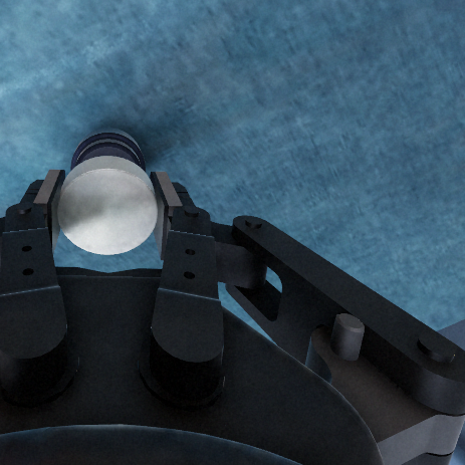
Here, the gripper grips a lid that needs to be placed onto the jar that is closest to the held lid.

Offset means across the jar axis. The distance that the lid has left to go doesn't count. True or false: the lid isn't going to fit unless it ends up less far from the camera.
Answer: True
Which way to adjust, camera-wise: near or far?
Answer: Near.
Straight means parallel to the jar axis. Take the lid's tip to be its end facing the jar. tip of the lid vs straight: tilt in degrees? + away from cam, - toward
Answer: -11°
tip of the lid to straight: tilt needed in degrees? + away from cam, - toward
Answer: +11°
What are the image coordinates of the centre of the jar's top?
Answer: x=108, y=176
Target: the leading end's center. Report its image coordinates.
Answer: x=107, y=197
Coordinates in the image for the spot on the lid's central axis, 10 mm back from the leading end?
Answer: x=107, y=211
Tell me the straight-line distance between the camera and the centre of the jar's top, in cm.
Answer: 17.1 cm
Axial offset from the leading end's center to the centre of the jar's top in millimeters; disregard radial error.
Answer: 23 mm
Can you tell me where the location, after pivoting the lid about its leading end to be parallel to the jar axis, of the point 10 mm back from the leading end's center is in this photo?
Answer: x=107, y=206
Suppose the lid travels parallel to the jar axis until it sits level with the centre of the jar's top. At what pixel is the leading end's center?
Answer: x=107, y=180
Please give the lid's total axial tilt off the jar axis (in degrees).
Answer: 11
